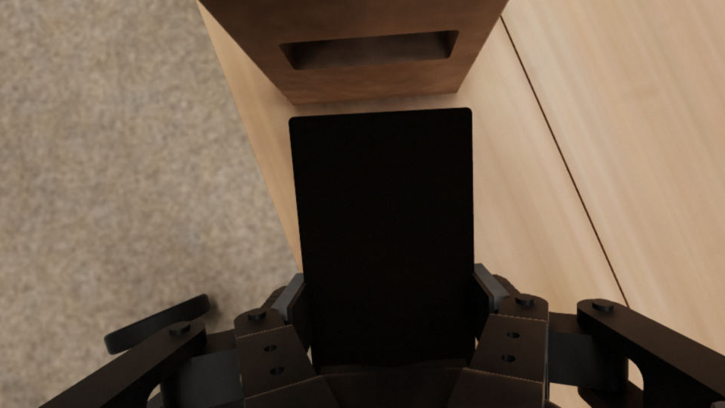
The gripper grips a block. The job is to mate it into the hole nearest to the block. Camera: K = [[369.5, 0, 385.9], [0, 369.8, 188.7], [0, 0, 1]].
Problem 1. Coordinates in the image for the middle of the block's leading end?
(380, 112)
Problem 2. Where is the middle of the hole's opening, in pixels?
(370, 51)
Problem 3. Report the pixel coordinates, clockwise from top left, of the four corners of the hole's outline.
(277, 43), (460, 29), (449, 58), (294, 70)
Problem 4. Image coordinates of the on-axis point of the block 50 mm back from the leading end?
(387, 246)
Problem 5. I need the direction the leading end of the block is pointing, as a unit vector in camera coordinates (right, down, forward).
[-0.05, -0.98, -0.17]
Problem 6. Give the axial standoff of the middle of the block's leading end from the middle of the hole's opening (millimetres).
25 mm
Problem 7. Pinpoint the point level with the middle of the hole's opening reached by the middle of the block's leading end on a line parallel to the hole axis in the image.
(375, 45)
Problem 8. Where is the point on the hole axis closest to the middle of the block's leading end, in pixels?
(375, 116)
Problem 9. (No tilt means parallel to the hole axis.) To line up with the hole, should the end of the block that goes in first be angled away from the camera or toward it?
away
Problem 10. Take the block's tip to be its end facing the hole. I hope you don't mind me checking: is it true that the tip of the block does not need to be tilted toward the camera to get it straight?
Yes
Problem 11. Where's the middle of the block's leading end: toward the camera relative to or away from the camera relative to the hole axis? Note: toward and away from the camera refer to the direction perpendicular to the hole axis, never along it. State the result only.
Toward
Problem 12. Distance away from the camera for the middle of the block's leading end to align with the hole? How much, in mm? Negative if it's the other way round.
5
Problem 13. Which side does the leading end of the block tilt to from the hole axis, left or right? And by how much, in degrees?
Right, 1.1°
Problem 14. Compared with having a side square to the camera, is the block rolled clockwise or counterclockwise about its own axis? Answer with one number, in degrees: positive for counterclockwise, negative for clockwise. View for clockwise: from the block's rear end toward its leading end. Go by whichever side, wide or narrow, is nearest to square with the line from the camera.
0.2
